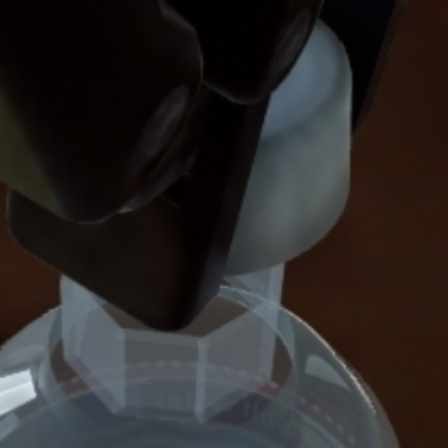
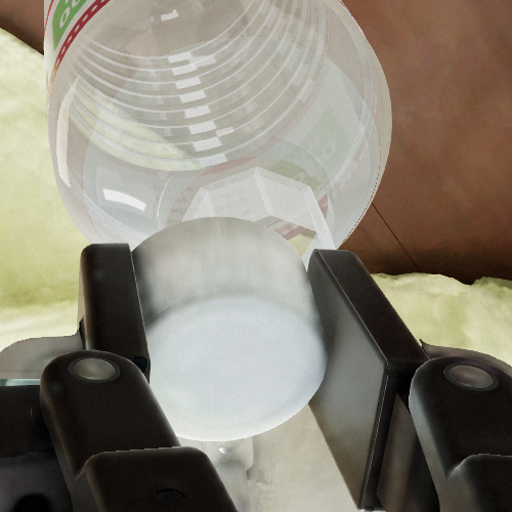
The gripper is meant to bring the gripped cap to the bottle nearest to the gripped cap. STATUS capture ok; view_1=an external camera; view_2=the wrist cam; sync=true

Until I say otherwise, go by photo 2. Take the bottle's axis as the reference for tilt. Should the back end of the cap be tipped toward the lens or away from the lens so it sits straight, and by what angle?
Toward the lens, 5°
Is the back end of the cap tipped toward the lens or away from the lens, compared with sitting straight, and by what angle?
Away from the lens, 5°
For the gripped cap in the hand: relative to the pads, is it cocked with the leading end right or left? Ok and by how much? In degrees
0°
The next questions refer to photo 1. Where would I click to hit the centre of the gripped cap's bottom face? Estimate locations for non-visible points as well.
[213, 182]
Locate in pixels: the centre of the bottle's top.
[176, 262]
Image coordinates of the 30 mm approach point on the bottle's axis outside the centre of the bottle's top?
[184, 42]
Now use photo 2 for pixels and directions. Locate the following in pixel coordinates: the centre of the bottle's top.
[265, 276]
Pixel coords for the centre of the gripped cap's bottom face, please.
[208, 296]
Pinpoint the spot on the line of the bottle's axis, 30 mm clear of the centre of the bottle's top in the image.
[306, 401]
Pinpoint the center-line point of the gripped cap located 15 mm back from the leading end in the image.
[222, 363]
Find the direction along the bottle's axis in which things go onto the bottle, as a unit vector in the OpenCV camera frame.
[-0.01, -0.51, 0.86]
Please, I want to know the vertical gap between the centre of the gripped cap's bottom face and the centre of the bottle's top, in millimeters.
3.9 mm
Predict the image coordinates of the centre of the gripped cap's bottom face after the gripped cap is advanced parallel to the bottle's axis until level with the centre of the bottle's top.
[204, 282]
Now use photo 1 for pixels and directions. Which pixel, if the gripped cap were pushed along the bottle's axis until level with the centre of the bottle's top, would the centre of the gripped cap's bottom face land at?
[212, 207]
